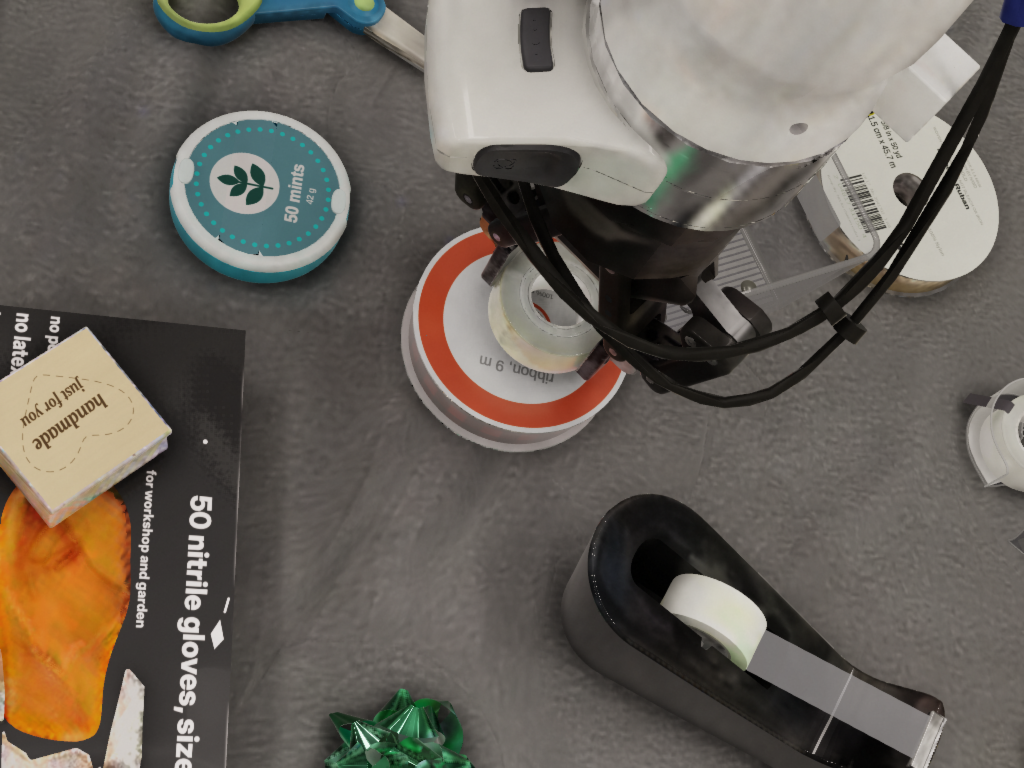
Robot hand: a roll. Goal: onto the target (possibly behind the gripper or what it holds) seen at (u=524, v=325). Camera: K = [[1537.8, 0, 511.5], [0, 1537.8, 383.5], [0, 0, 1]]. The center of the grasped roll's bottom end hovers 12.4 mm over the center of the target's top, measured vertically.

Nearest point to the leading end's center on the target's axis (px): (532, 314)
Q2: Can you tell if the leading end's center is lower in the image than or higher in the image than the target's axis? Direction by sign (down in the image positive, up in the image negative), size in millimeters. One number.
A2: 1.0
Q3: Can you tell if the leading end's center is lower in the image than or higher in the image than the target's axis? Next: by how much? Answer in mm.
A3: Lower, 1.0 mm
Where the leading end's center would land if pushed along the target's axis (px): (542, 330)
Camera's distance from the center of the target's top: 67.0 cm
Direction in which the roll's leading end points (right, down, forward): [-0.27, 0.37, 0.89]
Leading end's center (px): (551, 318)
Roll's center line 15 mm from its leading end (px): (561, 304)
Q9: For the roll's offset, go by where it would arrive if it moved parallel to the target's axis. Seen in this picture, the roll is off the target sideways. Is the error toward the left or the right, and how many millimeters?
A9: Toward the right, 8.4 mm
